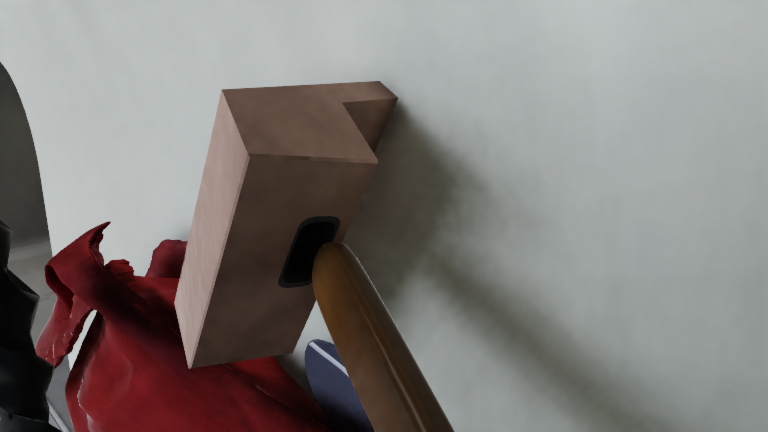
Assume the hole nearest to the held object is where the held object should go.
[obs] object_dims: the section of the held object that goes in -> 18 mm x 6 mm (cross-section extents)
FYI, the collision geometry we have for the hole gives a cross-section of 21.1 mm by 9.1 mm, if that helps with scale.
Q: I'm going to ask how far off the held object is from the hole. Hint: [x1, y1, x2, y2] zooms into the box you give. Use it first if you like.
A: [170, 140, 450, 420]
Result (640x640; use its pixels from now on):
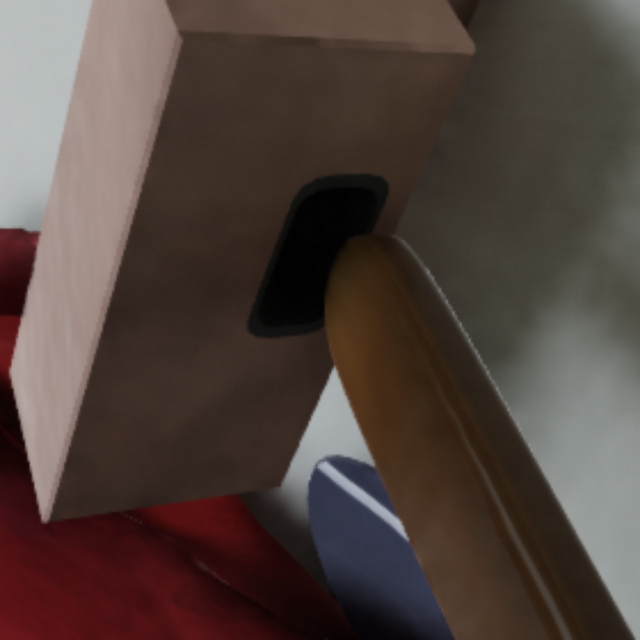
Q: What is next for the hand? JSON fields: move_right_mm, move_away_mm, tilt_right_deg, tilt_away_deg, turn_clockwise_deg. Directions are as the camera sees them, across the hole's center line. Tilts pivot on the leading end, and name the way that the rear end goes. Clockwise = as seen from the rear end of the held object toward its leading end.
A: {"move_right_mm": -3.3, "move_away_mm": -1.2, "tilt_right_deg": -1, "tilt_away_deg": 4, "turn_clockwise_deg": 2}
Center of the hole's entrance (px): [316, 259]
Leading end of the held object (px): [350, 259]
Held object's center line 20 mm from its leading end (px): [418, 400]
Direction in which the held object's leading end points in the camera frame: [-0.40, -0.63, 0.67]
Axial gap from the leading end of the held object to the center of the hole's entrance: 1 mm
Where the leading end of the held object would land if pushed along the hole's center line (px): [347, 253]
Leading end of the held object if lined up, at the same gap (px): [319, 266]
